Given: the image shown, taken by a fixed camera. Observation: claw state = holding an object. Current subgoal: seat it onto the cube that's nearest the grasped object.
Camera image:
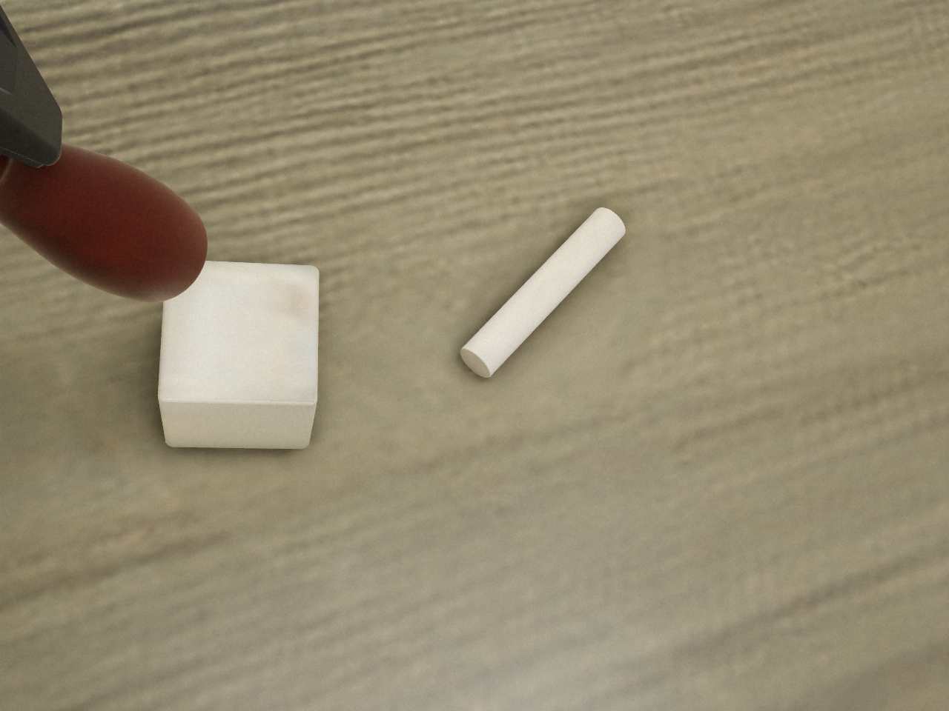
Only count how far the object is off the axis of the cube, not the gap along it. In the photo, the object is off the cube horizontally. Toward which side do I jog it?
The right side

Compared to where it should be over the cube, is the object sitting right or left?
left

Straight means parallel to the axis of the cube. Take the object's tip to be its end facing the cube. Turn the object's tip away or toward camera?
toward

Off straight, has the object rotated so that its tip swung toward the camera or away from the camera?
Away from the camera

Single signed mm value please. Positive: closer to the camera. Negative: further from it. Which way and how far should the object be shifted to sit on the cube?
-1.0

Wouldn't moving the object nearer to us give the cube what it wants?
No

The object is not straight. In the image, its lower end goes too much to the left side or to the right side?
right

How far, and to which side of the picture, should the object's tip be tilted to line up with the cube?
22° to the left

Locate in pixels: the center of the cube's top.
[240, 329]

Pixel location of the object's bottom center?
[158, 249]

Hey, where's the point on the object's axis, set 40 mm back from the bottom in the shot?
[25, 182]

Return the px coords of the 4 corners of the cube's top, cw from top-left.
[165, 256], [318, 262], [316, 403], [157, 399]

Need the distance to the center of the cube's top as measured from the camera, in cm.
25.4 cm

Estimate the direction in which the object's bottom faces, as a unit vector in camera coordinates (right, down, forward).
[0.21, 0.15, 0.97]

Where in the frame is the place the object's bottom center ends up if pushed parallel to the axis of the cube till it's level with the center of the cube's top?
[171, 339]
